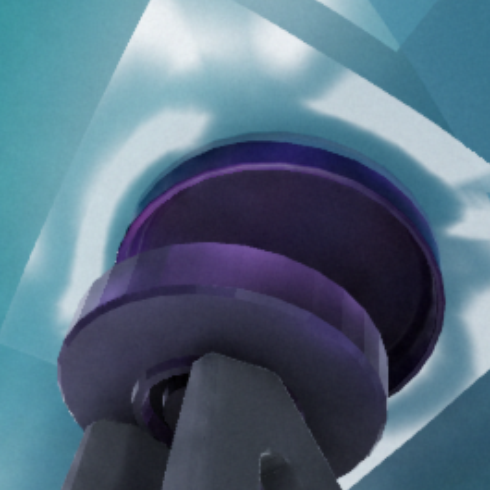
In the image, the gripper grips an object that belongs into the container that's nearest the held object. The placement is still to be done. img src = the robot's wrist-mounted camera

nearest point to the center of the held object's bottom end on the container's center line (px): (269, 356)
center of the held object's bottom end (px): (228, 359)
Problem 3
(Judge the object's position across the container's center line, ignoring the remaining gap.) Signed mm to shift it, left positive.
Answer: -7 mm
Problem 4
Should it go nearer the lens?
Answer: Yes
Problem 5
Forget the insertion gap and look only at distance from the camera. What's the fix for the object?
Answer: Move it toward the camera.
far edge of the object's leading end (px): (215, 445)
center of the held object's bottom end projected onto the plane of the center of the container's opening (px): (237, 316)
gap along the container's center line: 12 mm
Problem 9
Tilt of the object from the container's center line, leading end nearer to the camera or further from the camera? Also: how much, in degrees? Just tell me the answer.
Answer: nearer, 5°
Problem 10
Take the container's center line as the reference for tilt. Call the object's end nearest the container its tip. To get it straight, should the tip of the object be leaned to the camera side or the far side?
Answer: Lean it 5° to the far side.
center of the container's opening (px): (276, 312)
